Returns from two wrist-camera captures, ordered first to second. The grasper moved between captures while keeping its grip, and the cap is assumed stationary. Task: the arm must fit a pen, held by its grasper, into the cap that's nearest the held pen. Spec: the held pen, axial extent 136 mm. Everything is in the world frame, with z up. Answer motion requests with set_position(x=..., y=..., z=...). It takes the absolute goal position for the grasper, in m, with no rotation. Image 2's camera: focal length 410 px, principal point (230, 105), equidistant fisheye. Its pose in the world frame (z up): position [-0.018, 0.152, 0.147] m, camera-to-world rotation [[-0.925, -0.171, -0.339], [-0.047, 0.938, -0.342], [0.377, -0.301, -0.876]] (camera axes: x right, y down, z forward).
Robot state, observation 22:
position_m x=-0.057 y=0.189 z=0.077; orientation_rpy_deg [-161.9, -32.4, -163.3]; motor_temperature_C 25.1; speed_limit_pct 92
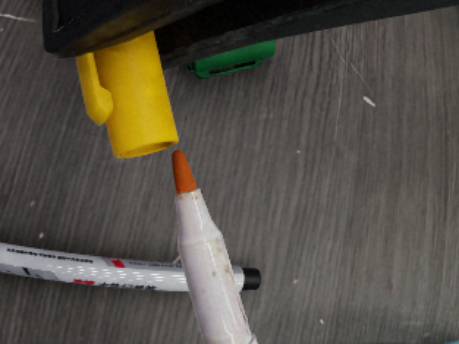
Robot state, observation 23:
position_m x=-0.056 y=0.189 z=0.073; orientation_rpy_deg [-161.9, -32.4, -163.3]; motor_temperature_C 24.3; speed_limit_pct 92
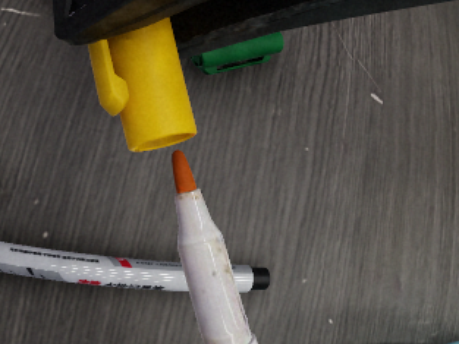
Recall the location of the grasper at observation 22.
x=-0.057 y=0.189 z=0.077
